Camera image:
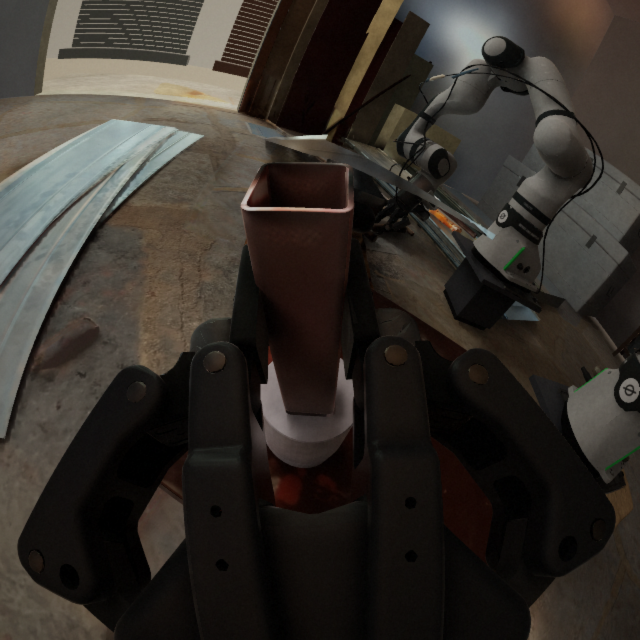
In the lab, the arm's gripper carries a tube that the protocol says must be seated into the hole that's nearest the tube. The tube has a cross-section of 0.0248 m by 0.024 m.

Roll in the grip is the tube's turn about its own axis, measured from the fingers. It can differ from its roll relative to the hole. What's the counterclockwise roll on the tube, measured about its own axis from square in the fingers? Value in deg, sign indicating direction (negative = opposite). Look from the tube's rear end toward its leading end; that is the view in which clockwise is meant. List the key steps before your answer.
Across its leading end, its midline runs from (286, 388) to (335, 391)
Square in the fingers, that would run from (286, 391) to (335, 388)
So it's rolled about 8° clockwise
Answer: -8
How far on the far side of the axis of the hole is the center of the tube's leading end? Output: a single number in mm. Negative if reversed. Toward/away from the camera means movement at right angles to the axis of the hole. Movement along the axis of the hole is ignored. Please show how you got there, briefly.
Leading end at (310, 389), hole at (310, 392)
Gap along the axis ≈ 2.4 mm
Pushed straight in, it lands at (310, 391)
Its miss has a component of 0.1 px away from the camera
Scale that way ≈ 1.8 px/mm
Offset = 0.1 / 1.8 = 0.1 mm
Answer: 0.1
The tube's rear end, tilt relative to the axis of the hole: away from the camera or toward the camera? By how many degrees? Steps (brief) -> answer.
If it were straight, the tube would be seen about 26° from end-on
It's seen about 25° from end-on
Its rear end leans 26 - 25 = 1° toward the camera, so its leading end points away from the camera
Answer: Toward, 1°
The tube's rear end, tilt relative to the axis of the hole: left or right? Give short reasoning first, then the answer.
Leading end at (310, 389)
50 mm back along its center line: (307, 330)
If it were straight, that would be at (322, 330)
The difference has a component of 14.0 px left
At about 2.78 px/mm, that's 14.0 / 2.78 = 5.0 mm
Its rear end leans asin(5.0 / 50) = 6° that way, so its leading end points right
Answer: Left
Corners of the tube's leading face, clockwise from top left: (289, 366), (336, 369), (334, 414), (283, 411)
